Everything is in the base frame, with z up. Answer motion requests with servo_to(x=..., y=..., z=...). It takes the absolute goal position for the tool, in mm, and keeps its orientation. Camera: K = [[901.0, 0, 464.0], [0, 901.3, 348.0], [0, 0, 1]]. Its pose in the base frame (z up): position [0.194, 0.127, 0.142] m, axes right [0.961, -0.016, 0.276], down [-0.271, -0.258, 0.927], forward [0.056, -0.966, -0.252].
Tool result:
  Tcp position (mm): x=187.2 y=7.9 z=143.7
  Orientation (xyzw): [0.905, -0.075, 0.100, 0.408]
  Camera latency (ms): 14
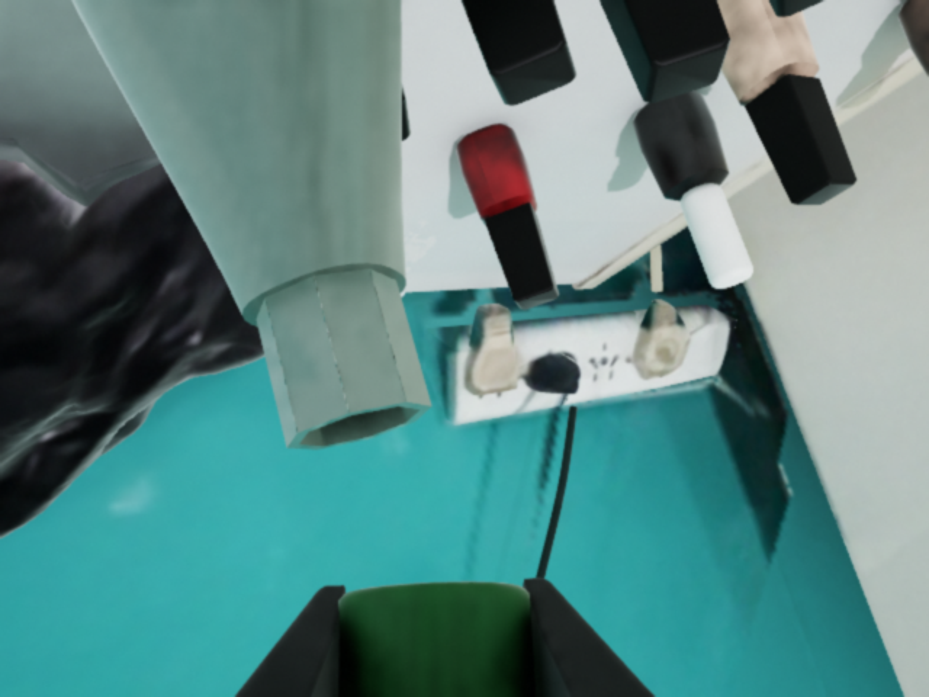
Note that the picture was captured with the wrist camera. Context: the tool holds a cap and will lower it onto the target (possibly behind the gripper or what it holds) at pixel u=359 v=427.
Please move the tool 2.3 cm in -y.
servo_to(x=187.2, y=-15.1, z=143.7)
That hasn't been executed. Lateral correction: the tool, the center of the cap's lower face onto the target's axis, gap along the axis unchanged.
servo_to(x=183.8, y=11.0, z=143.7)
